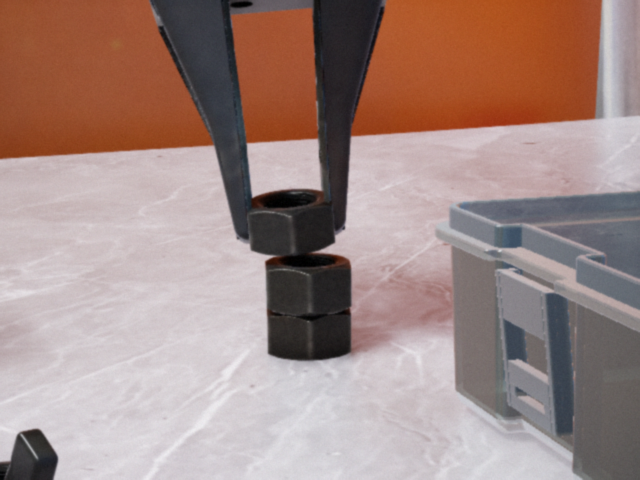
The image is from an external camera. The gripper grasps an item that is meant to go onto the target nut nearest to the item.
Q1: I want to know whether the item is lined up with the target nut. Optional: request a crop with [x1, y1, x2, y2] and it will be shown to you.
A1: [170, 140, 370, 340]
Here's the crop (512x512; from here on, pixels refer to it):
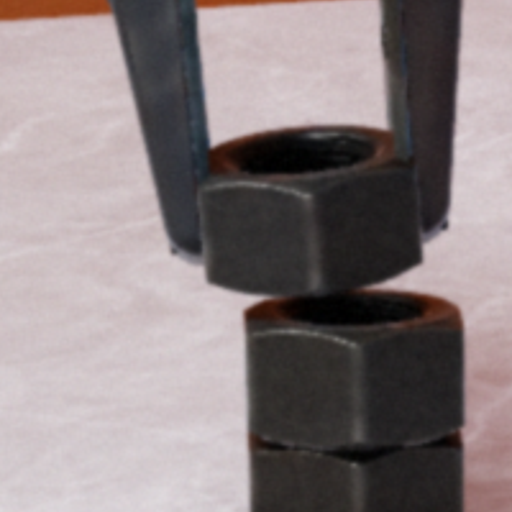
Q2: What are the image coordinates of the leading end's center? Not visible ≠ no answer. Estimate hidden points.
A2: [313, 266]
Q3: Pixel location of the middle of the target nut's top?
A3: [352, 309]
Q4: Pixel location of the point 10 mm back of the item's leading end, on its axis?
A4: [305, 178]
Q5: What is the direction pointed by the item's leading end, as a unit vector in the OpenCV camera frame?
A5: [0.08, 0.96, 0.28]
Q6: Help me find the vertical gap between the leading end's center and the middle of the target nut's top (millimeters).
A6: 4.1 mm
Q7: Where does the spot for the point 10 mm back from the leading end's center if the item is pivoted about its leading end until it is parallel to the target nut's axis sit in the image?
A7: [311, 175]
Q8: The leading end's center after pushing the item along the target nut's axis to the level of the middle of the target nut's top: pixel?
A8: [313, 303]
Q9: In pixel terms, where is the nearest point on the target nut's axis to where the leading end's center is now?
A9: [352, 271]
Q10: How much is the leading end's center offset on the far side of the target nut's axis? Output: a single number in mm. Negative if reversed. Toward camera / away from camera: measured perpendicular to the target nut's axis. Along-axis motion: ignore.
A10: 3.3
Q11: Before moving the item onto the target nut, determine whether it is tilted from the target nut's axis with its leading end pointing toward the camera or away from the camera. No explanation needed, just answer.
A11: Away
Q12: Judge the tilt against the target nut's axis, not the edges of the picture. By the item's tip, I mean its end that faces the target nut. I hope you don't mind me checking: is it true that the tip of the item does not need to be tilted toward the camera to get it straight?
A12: No
